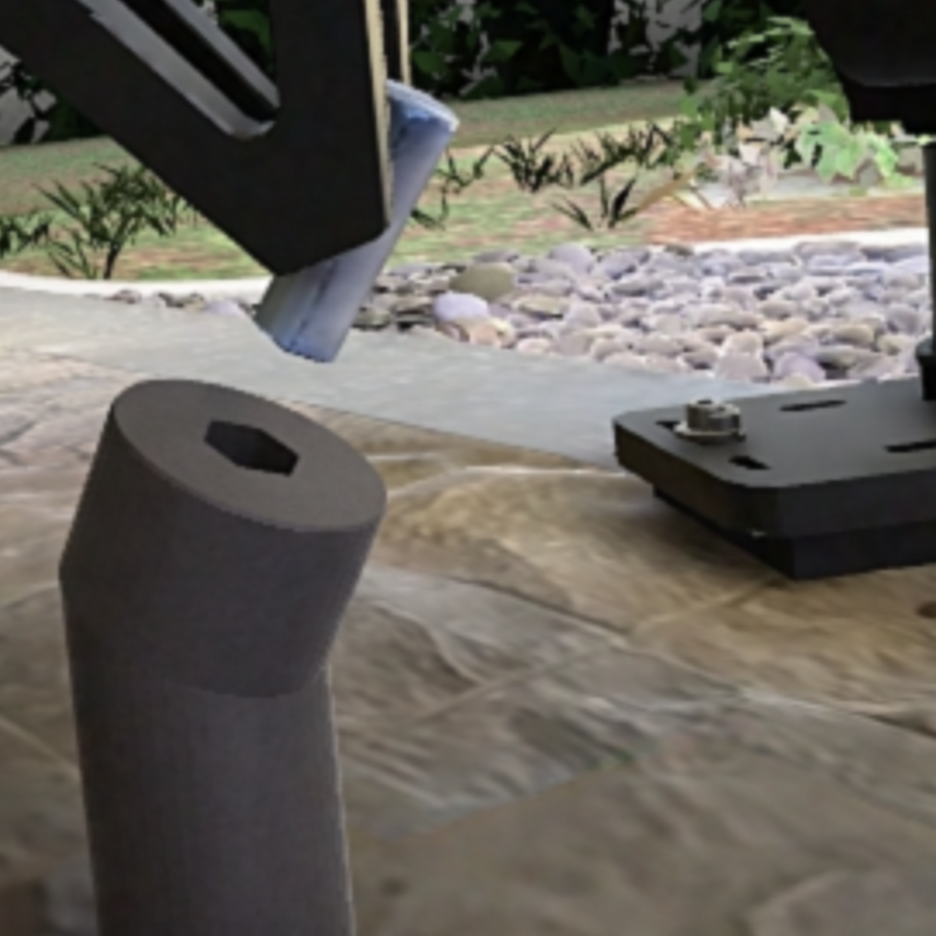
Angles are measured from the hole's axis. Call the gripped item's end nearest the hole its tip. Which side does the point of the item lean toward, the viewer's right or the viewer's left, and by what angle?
The viewer's left, 7°

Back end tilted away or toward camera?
toward

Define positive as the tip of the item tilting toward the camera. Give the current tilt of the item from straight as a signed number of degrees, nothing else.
-3

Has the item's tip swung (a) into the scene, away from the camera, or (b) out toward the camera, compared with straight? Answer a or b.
a
